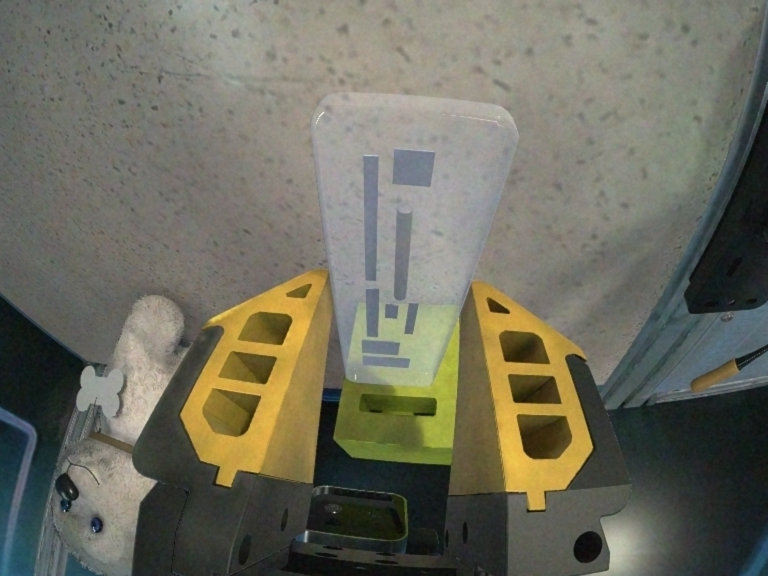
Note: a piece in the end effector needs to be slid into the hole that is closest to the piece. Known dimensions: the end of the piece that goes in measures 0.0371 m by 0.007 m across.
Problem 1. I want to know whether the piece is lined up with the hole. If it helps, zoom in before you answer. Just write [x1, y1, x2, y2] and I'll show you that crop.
[110, 110, 520, 520]
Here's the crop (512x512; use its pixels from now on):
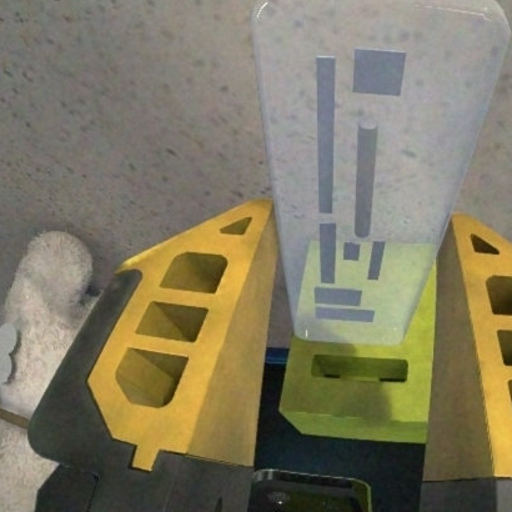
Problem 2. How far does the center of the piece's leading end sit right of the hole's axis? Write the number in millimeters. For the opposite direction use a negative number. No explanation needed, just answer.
0
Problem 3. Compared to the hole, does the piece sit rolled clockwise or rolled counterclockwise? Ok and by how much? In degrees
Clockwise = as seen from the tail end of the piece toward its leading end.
counterclockwise, 3°
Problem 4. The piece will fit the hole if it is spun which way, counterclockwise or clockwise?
clockwise
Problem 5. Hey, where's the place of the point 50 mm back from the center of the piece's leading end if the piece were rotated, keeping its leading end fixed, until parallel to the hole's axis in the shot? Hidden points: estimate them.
x=327, y=259
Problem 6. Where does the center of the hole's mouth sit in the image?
x=359, y=368
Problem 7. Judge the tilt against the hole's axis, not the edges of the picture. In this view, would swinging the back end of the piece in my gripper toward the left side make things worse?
No
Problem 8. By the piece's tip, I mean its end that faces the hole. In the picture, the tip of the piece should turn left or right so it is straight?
right
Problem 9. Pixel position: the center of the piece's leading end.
x=349, y=335
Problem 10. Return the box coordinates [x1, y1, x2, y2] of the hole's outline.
[309, 353, 408, 382]
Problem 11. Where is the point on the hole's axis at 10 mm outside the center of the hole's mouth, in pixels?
x=356, y=360
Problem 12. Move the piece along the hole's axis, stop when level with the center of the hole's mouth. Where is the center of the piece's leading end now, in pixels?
x=358, y=369
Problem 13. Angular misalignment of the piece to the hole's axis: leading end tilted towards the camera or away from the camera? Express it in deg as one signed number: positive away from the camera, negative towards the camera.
4
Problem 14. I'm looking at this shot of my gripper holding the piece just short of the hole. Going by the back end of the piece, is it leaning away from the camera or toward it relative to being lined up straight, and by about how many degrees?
Toward the camera, 4°
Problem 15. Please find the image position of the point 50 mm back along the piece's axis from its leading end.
x=356, y=264
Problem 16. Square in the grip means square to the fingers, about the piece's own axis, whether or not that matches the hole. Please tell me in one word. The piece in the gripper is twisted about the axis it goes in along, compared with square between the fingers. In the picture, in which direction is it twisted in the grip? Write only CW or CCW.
CCW
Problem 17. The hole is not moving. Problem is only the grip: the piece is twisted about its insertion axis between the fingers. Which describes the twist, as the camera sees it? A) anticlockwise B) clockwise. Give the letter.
A
